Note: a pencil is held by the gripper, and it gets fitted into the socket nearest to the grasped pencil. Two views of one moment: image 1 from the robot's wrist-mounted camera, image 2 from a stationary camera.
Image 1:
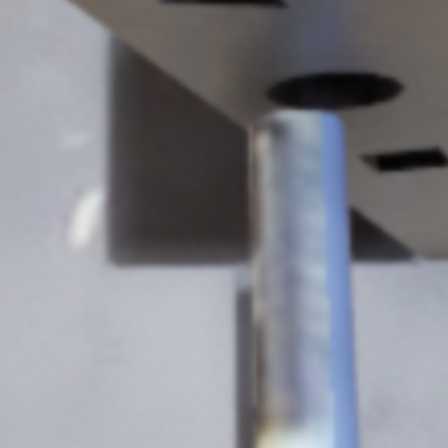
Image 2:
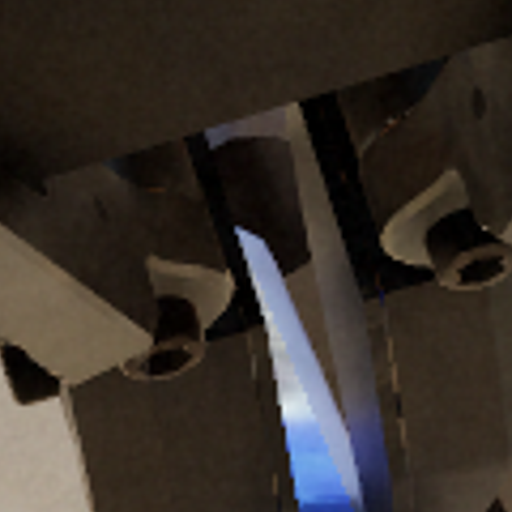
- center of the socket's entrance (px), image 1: (334, 91)
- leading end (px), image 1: (296, 125)
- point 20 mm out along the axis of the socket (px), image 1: (347, 331)
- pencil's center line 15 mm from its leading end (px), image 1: (302, 298)
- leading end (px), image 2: (216, 279)
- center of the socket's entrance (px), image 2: (249, 212)
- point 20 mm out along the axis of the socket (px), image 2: (311, 362)
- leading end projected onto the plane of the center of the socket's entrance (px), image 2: (210, 264)
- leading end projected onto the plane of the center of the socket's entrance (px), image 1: (295, 102)

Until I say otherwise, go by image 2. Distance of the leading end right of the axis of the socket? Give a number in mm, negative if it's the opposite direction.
-3.8

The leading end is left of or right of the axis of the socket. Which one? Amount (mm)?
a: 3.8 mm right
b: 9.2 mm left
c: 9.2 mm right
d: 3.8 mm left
d

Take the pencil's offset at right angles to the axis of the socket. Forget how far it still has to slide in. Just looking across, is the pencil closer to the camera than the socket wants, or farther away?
farther away

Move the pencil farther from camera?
No

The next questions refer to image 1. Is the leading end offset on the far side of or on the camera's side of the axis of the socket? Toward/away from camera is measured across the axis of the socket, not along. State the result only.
far side

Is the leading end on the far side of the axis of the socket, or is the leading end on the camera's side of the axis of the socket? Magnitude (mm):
3.1 mm to the far side

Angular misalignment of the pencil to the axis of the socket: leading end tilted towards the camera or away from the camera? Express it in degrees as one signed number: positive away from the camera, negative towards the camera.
5

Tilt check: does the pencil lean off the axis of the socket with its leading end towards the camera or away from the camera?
away
